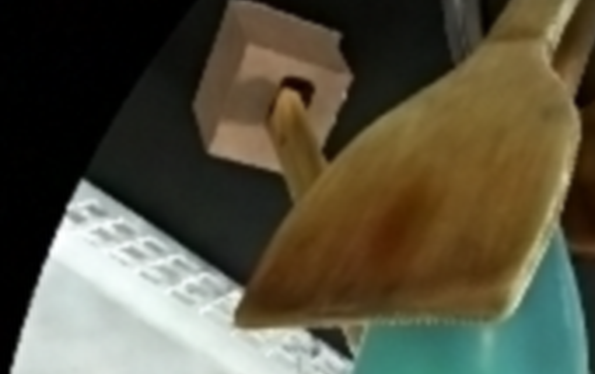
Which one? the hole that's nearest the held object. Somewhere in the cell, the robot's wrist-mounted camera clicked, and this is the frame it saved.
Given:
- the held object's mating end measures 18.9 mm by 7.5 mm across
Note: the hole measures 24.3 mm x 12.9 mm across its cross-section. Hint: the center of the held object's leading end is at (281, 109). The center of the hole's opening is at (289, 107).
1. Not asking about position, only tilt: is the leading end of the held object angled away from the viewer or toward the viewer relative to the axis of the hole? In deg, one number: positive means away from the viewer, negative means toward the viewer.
-1
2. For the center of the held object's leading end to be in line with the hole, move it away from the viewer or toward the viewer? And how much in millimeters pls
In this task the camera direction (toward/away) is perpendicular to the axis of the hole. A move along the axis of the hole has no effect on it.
away, 2.5 mm
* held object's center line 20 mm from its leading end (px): (293, 140)
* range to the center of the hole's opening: 39.2 cm
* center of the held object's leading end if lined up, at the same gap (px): (291, 113)
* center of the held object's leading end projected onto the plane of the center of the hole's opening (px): (279, 104)
